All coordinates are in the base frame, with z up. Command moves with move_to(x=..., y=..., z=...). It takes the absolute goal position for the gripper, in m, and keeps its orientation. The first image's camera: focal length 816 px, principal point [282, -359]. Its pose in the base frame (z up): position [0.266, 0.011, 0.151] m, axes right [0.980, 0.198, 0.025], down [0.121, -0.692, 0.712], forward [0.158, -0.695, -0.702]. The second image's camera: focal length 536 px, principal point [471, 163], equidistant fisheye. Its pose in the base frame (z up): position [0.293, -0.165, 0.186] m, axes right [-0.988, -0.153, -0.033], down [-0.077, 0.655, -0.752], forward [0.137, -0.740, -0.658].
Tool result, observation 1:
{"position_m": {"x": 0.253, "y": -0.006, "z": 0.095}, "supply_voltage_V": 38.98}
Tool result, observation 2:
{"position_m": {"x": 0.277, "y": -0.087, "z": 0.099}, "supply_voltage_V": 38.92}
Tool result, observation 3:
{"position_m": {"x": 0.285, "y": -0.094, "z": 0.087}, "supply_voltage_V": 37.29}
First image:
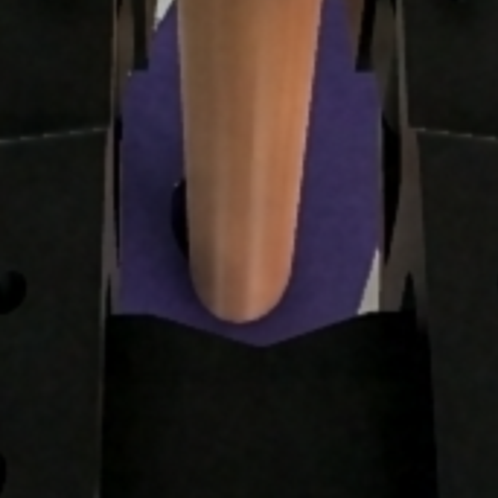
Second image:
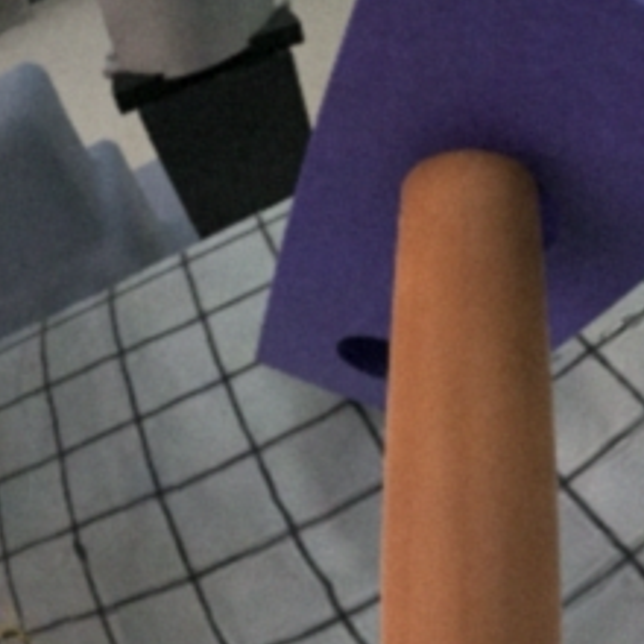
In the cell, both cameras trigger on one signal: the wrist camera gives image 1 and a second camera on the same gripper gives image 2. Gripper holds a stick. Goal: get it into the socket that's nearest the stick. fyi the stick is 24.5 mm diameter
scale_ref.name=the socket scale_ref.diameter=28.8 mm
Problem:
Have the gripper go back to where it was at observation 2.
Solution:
move_to(x=0.277, y=-0.087, z=0.099)

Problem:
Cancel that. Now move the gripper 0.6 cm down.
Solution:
move_to(x=0.285, y=-0.094, z=0.081)

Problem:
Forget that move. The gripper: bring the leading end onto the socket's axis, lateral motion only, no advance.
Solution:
move_to(x=0.282, y=-0.094, z=0.076)
